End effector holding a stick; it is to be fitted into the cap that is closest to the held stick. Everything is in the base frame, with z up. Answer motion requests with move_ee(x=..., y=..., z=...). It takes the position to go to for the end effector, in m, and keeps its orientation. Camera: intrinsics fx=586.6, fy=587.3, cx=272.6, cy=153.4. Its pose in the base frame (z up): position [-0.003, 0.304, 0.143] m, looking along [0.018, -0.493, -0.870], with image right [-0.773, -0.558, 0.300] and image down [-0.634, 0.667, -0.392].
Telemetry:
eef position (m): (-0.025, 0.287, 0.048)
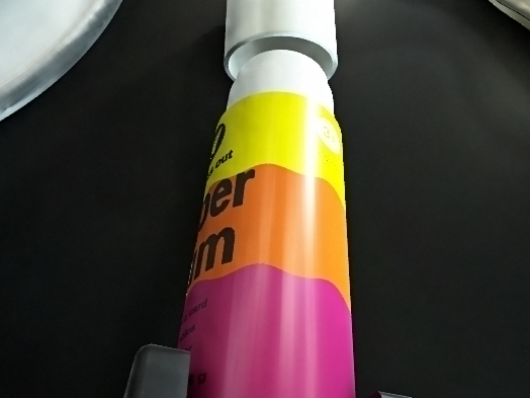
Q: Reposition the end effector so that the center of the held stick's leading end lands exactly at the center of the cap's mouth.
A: move_ee(x=-0.021, y=0.280, z=0.045)
